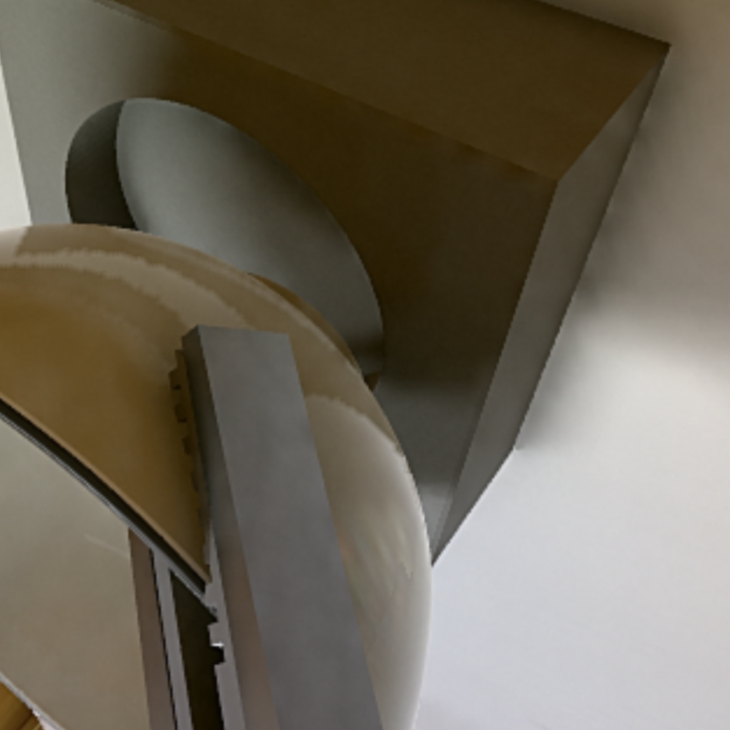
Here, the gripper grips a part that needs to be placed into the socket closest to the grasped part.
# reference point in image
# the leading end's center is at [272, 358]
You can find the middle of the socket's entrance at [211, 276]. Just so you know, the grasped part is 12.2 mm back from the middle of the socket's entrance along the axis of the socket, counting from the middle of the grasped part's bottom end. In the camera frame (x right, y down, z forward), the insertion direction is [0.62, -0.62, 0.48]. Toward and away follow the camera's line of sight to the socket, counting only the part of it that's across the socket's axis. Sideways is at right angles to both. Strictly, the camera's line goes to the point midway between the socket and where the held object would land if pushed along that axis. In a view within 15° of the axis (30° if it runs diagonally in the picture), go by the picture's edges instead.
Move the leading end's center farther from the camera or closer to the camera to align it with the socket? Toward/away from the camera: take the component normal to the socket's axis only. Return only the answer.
Farther

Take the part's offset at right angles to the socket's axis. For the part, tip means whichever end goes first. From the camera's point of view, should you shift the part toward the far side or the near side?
The far side

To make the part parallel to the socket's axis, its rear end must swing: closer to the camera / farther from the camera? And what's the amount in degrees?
0 degrees

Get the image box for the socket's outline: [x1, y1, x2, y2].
[65, 100, 382, 425]

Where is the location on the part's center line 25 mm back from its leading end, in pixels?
[189, 448]

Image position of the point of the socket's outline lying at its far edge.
[150, 348]

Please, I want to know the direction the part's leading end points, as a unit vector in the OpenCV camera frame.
[0.62, -0.62, 0.49]

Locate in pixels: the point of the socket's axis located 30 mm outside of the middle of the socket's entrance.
[114, 369]

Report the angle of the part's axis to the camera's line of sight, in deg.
57

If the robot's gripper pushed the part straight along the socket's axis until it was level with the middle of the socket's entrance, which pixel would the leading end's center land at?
[308, 319]
